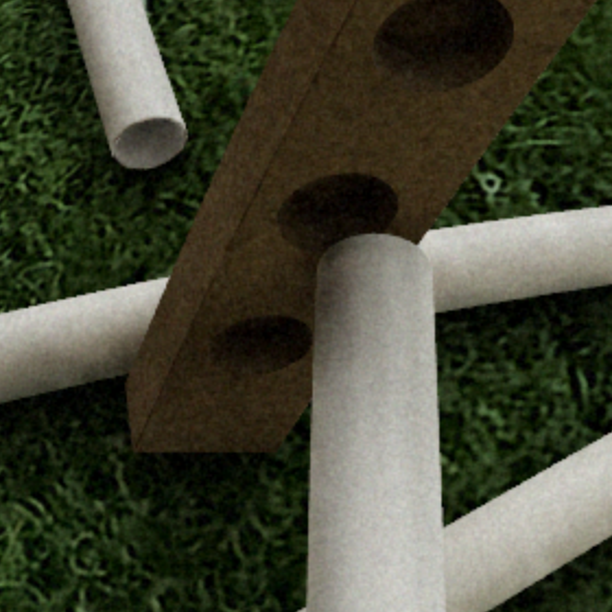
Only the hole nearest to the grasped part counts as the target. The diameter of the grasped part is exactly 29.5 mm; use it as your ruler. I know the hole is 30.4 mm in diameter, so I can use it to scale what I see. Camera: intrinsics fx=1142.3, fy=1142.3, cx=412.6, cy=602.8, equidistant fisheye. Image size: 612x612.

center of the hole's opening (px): [337, 214]
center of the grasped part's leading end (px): [374, 271]
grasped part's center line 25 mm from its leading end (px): [374, 347]
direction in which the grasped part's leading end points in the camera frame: [-0.02, -0.90, 0.43]
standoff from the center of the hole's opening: 6 mm
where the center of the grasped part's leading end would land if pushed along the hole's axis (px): [370, 254]

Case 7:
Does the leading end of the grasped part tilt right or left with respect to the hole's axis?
right

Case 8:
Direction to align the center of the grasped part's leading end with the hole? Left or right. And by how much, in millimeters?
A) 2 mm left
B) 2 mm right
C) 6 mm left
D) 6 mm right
C

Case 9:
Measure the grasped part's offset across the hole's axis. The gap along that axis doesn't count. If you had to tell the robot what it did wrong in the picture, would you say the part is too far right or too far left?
I'd say it's too far right.

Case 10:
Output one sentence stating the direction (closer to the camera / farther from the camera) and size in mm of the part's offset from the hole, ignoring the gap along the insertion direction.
The part is 20 mm farther from the camera.

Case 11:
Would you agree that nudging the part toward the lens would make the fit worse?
No

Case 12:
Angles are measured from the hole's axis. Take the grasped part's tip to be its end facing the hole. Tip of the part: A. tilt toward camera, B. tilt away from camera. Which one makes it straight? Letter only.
A
